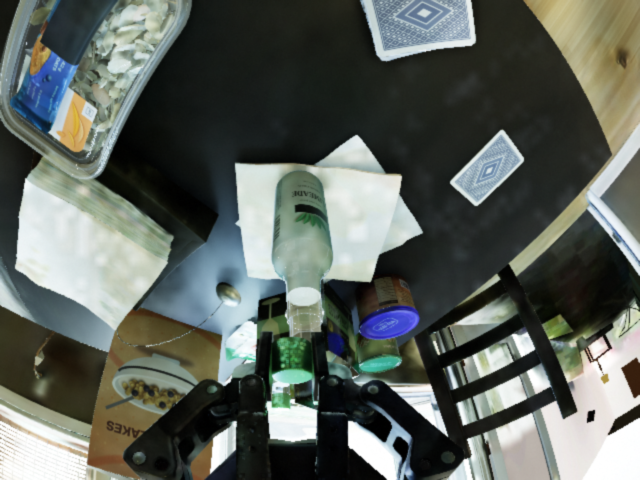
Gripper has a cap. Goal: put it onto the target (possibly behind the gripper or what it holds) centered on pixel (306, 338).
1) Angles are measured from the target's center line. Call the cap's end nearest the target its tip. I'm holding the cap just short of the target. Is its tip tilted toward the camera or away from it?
Away from the camera.
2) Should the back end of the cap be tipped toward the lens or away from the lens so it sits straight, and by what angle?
Away from the lens, 4°
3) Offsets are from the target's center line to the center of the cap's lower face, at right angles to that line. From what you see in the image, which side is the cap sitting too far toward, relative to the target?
The left
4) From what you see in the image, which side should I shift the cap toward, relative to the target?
The right
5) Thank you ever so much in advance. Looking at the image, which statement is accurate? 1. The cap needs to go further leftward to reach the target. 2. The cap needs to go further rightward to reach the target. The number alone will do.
2
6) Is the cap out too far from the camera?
No
